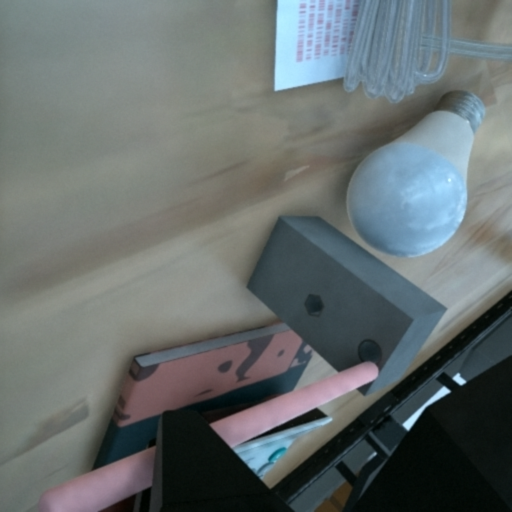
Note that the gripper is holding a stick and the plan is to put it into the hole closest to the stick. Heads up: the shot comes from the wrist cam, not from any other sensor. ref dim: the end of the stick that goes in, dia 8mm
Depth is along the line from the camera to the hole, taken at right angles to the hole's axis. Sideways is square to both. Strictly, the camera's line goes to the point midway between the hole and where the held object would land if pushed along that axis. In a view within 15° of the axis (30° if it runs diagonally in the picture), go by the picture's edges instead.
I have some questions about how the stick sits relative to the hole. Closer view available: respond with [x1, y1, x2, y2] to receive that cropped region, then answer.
[310, 320, 410, 420]
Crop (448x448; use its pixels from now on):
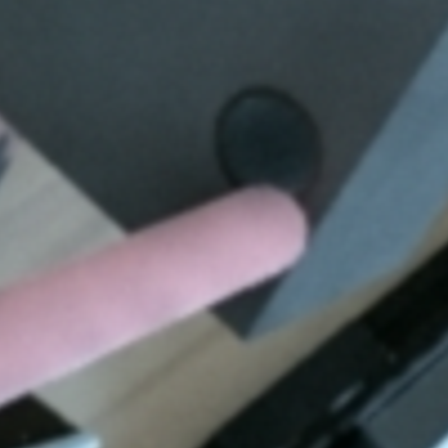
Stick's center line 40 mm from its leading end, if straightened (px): (37, 328)
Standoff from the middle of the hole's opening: 1.9 mm
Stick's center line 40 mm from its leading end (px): (38, 327)
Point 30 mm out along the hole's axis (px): (96, 213)
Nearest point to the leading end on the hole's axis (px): (257, 151)
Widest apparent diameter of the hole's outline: 104 px
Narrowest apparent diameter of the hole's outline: 85 px
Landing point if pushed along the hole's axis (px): (285, 219)
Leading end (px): (276, 223)
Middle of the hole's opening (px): (267, 147)
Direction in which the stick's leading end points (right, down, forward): [0.66, -0.04, 0.75]
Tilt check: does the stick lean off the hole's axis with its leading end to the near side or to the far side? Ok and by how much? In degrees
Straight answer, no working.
0°
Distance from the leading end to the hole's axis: 7.0 mm
